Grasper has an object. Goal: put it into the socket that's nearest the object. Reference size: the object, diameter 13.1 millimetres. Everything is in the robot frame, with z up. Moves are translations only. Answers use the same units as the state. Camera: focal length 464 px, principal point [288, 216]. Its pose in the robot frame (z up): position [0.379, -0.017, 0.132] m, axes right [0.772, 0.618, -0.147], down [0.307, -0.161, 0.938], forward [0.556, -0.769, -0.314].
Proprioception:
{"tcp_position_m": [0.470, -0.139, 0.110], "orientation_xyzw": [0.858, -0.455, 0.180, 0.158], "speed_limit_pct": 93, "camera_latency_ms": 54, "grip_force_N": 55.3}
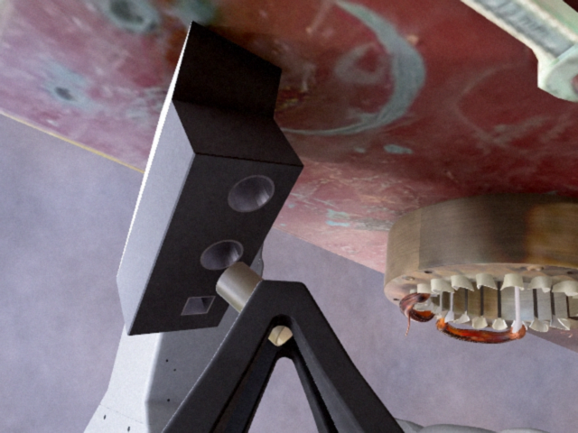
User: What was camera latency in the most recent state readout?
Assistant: 54 ms
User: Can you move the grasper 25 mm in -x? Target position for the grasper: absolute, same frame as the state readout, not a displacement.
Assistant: [0.445, -0.139, 0.110]
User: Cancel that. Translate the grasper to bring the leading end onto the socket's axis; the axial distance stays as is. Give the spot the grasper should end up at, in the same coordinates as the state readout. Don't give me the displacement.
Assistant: [0.472, -0.140, 0.111]
